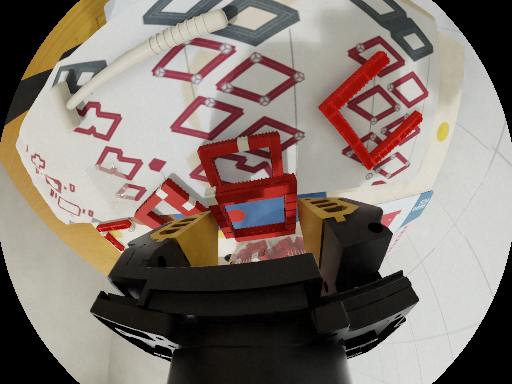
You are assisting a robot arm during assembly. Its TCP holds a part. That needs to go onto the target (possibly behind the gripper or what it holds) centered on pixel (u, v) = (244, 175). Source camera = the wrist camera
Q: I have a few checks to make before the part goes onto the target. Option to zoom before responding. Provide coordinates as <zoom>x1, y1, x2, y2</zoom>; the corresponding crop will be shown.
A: <zoom>120, 60, 310, 250</zoom>
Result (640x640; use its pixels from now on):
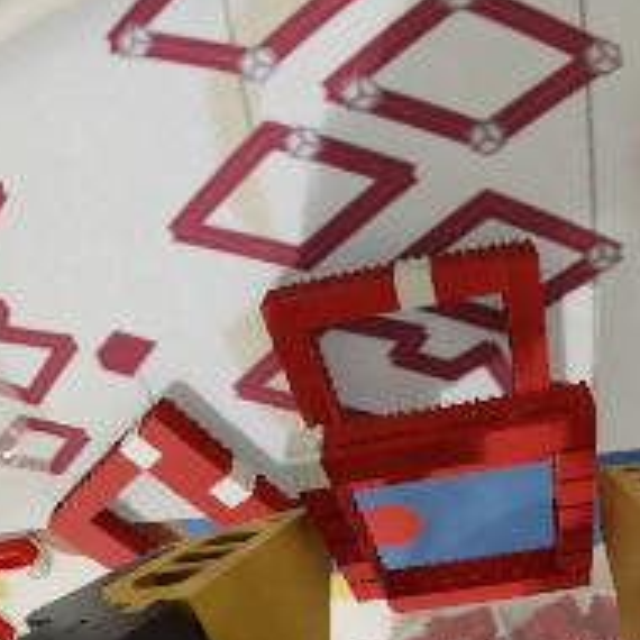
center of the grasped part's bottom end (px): (457, 506)
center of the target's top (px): (420, 390)
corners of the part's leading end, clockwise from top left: (282, 425), (590, 379), (587, 563), (365, 591)
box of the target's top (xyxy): [255, 253, 558, 495]
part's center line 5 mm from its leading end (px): (458, 524)
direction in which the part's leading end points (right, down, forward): [-0.05, -0.71, 0.71]
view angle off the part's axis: 51°
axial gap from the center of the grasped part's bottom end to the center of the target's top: 18 mm
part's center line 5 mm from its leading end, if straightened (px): (458, 524)
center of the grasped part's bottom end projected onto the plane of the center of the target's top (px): (453, 449)
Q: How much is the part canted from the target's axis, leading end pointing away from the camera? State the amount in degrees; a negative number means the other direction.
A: -3
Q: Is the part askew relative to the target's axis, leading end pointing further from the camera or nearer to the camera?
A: nearer
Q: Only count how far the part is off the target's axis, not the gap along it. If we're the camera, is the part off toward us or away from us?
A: away from us
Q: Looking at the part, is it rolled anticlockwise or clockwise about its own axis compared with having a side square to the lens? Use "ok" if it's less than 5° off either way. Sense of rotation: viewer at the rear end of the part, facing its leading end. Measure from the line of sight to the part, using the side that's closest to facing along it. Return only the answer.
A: anticlockwise
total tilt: 3°
